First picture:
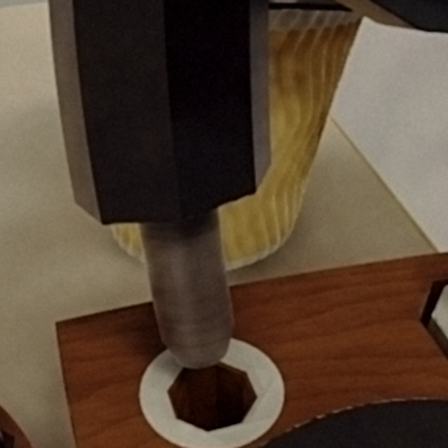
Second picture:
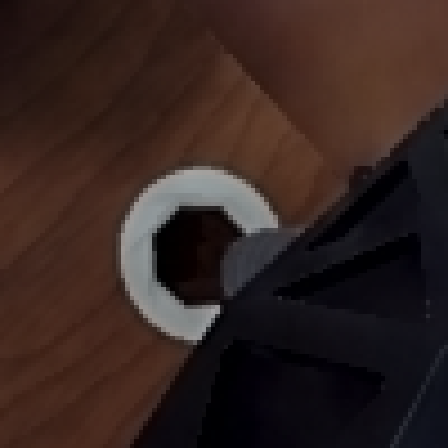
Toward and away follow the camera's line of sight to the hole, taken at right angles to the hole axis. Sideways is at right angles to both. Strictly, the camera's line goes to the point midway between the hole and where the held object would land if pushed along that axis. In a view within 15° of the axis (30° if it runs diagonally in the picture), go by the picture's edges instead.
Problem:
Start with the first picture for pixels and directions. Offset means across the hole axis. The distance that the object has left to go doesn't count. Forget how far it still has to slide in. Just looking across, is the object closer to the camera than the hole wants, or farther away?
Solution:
farther away

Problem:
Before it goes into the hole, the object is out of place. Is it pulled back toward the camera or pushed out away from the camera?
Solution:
Pushed out

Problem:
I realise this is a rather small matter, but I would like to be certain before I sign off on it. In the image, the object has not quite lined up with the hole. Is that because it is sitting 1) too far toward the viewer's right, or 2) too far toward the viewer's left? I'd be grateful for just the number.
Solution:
2

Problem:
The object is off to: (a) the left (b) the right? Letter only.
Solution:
a

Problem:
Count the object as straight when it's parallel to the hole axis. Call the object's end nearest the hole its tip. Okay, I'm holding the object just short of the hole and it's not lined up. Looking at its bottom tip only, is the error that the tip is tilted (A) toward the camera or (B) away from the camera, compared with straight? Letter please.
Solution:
A

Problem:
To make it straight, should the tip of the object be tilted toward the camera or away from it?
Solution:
The tip should be tilted 11° away from the camera.

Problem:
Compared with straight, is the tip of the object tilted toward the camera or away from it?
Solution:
The tip is tilted 11° toward the camera.

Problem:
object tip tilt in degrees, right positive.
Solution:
9

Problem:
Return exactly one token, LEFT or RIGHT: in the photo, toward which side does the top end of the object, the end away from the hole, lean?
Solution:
LEFT
